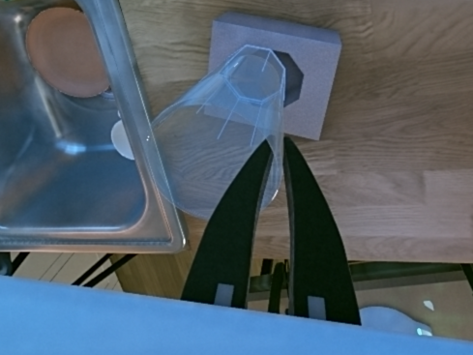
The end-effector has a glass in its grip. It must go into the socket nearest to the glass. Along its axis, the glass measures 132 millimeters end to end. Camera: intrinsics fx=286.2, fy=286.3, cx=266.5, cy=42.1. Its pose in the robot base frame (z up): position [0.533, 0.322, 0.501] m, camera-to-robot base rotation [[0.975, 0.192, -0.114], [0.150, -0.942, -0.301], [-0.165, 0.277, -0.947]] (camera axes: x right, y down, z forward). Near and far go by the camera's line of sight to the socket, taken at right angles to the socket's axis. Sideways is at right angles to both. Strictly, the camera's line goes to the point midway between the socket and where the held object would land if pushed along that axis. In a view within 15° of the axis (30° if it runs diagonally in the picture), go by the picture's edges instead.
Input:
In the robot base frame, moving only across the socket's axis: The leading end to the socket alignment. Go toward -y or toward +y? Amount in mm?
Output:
-y, 5.1 mm

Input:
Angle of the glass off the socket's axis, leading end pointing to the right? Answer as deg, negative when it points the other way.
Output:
-1

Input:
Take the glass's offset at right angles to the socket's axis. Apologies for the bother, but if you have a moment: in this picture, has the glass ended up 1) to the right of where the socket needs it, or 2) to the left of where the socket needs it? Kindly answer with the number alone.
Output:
2

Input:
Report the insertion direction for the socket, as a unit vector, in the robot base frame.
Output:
[0.00, 0.00, -1.00]

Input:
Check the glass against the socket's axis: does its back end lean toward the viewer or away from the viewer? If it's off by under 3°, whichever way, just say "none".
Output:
none

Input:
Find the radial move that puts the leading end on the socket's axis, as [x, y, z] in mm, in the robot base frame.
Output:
[15.4, -5.1, 0.0]

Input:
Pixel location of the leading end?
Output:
(254, 73)

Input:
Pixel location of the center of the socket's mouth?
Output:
(269, 80)

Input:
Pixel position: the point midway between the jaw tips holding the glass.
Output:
(278, 144)

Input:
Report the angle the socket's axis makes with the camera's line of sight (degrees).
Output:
25°

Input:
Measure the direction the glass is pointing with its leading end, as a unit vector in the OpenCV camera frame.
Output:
[0.15, -0.29, 0.95]

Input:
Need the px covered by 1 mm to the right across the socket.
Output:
1.0

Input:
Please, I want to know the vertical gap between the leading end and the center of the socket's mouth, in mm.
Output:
3.0 mm

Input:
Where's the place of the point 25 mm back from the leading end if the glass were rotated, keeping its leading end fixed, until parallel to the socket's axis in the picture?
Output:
(249, 84)

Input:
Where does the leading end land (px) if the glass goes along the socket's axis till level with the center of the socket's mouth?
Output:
(255, 72)
